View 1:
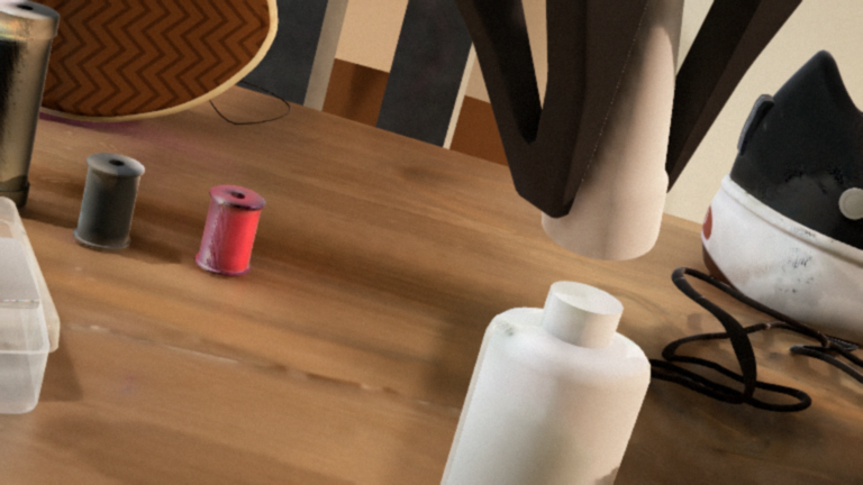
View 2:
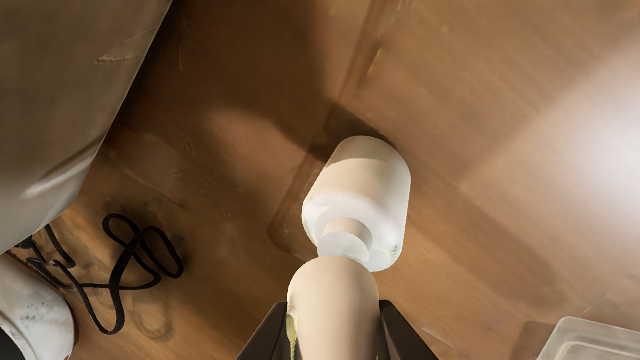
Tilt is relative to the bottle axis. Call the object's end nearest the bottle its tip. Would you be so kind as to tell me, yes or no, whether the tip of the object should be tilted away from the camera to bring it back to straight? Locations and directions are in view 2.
No
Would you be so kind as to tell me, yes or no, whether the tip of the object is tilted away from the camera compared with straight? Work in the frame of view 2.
Yes
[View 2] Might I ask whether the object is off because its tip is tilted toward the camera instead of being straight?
No
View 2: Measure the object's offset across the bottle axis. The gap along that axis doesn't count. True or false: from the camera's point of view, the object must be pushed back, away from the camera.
False
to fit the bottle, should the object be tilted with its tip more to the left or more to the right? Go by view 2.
right
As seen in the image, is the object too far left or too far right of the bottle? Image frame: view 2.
Too far right
